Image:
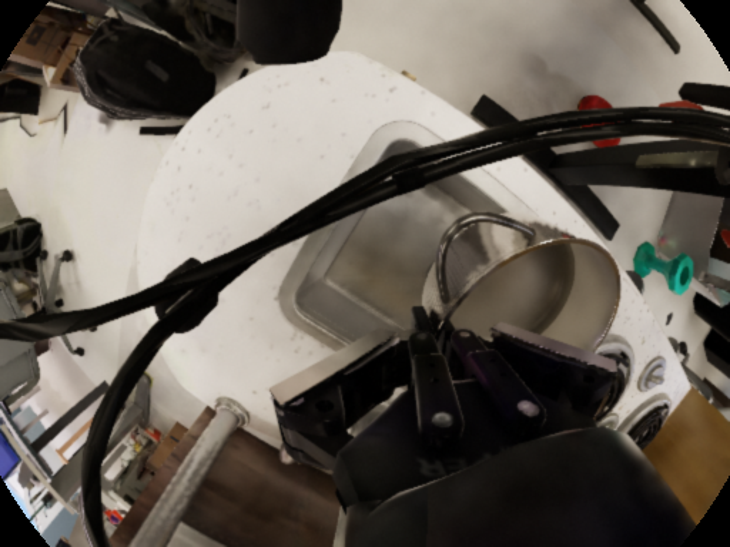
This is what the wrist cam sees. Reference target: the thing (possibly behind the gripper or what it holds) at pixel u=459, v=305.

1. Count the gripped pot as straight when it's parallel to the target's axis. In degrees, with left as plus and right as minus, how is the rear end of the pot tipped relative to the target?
-6°
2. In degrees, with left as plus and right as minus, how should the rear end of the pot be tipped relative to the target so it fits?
+6°
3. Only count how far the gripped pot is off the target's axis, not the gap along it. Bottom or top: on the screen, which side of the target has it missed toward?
top
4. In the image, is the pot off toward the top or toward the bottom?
Top
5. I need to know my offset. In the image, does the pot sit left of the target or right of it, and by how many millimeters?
Right of it, 24 mm
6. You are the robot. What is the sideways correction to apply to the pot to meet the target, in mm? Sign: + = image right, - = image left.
-24 mm
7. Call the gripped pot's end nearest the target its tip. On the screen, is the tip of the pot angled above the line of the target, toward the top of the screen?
Yes
